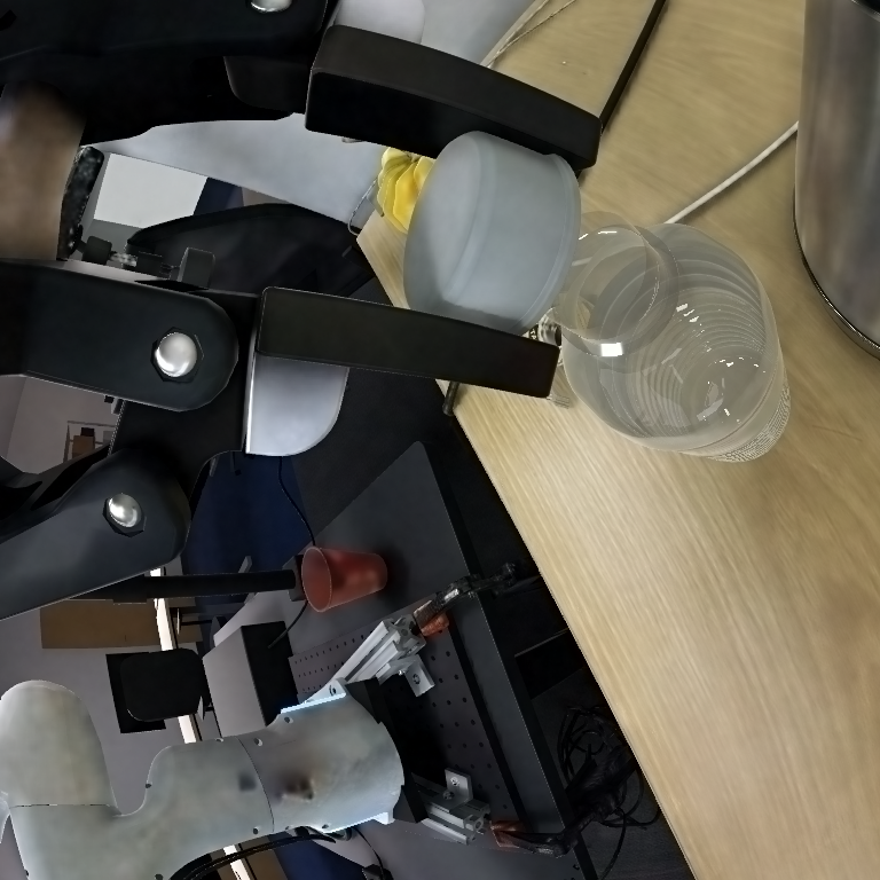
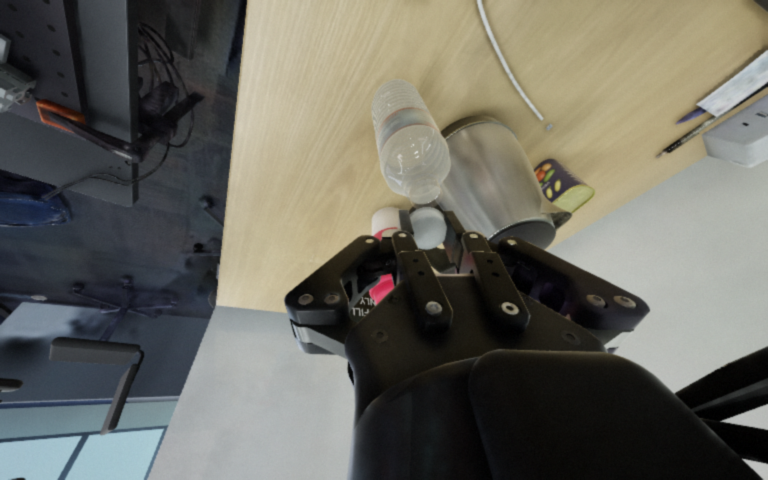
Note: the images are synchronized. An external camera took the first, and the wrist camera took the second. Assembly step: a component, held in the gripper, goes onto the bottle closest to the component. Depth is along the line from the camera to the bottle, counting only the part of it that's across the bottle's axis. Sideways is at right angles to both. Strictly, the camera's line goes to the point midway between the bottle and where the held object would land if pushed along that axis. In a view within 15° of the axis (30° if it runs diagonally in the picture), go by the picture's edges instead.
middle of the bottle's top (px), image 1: (602, 281)
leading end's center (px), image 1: (514, 244)
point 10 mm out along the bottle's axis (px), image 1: (579, 262)
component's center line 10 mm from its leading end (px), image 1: (451, 225)
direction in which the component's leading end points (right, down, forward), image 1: [0.91, 0.07, 0.41]
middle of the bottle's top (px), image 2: (424, 192)
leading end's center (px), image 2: (425, 225)
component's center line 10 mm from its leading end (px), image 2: (427, 232)
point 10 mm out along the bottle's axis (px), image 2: (427, 200)
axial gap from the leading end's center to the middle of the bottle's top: 32 mm
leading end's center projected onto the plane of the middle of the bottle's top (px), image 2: (416, 197)
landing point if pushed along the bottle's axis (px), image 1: (613, 311)

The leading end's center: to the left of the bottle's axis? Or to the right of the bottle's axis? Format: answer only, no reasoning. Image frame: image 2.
left

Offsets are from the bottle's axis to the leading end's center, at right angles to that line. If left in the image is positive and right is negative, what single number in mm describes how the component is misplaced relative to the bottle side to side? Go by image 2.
+7 mm

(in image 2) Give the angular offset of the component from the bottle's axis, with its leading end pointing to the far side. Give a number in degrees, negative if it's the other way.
19

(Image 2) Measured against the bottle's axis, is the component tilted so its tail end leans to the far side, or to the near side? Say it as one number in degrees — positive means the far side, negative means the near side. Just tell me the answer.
-19

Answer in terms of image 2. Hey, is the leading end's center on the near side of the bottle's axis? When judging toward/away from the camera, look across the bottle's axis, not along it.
no

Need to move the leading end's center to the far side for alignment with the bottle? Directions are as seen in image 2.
no

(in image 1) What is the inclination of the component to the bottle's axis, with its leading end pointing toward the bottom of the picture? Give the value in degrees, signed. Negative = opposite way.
-13
